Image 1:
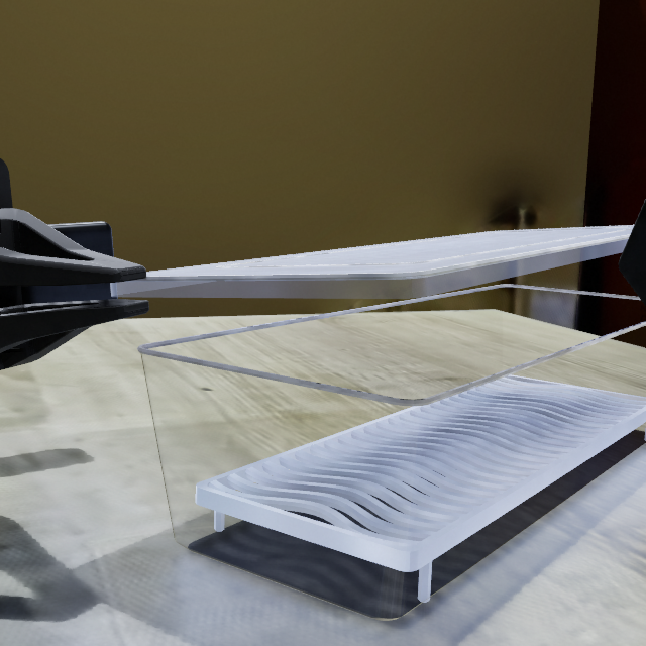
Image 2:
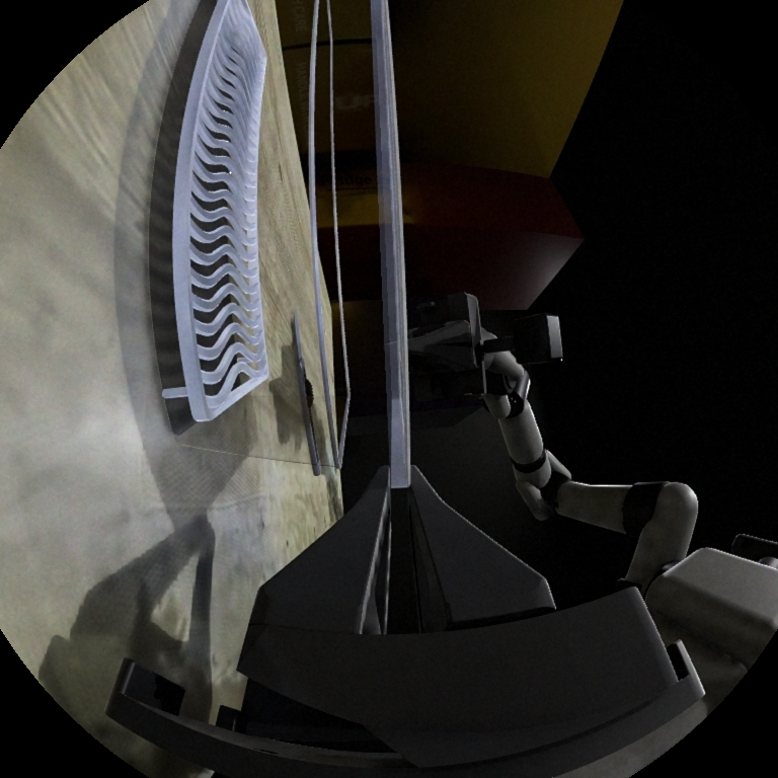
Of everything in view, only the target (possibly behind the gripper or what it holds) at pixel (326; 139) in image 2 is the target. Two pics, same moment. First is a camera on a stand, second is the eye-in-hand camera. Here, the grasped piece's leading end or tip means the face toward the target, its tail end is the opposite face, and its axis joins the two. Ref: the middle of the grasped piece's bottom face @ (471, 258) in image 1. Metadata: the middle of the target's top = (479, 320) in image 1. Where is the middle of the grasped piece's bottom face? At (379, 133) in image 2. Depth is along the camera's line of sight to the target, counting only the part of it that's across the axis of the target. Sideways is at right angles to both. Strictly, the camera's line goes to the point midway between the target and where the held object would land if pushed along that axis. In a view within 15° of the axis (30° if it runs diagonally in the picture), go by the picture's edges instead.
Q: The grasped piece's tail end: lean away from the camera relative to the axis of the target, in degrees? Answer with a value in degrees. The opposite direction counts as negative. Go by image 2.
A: -5

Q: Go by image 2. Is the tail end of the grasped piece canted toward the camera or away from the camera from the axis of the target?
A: Toward

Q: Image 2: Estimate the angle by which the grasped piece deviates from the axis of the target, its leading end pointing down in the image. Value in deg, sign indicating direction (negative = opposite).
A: 2

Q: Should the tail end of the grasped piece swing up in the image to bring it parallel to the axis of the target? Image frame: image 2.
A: No

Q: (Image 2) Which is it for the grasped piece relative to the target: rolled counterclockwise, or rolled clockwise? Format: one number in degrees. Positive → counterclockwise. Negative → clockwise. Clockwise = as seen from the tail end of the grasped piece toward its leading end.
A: 1

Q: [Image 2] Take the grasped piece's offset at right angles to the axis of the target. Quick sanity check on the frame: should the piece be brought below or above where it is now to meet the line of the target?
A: Below

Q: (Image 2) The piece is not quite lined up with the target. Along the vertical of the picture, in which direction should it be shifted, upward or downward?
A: Downward

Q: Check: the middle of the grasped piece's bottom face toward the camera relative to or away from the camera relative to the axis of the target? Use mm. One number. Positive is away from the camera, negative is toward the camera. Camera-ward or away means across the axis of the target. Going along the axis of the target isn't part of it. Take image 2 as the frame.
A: -4.2

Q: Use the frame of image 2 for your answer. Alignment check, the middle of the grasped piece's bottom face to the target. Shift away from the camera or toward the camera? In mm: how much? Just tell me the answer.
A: 4.2 mm away
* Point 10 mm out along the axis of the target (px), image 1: (480, 295)
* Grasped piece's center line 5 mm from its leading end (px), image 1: (471, 246)
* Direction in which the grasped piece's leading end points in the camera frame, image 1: [0.06, 0.99, 0.12]
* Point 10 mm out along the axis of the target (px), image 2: (347, 137)
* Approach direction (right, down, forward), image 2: [-0.99, 0.09, -0.07]
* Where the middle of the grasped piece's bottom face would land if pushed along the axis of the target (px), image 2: (326, 137)
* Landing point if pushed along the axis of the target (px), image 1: (468, 319)

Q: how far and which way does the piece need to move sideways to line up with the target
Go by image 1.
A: 4.3 mm right

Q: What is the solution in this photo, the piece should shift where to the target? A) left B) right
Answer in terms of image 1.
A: B
